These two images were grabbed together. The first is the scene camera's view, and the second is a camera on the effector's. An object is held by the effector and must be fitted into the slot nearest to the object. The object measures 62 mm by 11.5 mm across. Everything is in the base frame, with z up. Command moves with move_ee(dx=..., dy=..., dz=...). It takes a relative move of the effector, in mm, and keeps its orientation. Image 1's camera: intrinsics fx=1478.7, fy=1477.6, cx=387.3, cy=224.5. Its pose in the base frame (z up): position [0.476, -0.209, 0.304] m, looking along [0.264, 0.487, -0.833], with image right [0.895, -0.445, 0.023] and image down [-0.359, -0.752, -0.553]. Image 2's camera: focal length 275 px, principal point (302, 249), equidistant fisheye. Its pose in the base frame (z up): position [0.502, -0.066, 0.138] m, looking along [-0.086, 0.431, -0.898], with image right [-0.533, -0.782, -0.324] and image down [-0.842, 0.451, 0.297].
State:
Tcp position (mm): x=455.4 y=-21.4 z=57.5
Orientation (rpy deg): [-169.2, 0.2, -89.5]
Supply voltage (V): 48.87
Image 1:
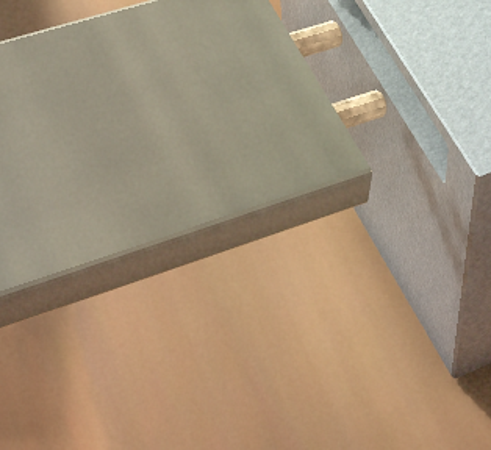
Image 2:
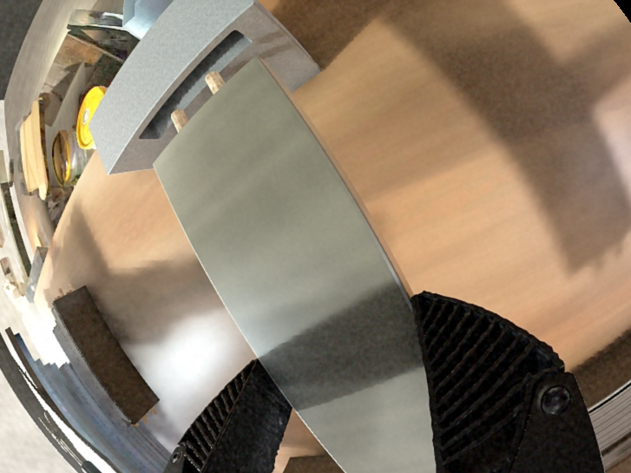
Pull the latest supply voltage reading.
48.87 V
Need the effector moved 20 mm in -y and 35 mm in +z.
move_ee(dx=0.0, dy=-20.0, dz=35.0)
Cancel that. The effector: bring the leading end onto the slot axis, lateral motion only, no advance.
move_ee(dx=0.0, dy=1.8, dz=-2.9)
